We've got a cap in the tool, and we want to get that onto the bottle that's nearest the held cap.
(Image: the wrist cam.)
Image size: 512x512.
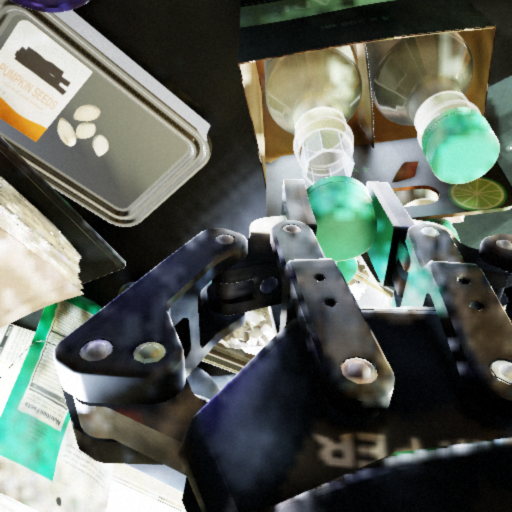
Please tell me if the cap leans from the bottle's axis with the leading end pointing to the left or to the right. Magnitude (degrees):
0°

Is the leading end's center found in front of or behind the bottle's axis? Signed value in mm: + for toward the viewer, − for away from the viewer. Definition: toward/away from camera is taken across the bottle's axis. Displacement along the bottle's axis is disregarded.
+2.3

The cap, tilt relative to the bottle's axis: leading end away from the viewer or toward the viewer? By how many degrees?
toward, 1°

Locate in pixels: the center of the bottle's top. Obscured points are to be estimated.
(328, 170)

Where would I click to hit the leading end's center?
(334, 203)

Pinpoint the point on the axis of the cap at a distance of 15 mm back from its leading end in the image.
(339, 232)

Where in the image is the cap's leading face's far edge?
(339, 228)

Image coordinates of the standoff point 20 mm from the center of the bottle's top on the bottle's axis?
(334, 201)

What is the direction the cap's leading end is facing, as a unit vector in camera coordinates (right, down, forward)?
[0.00, -0.72, 0.69]

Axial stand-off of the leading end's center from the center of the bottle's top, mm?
24.0 mm

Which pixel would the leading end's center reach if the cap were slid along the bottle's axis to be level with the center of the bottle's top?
(327, 165)

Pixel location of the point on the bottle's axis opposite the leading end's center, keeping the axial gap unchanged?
(335, 208)

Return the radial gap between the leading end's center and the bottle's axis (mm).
2.3 mm
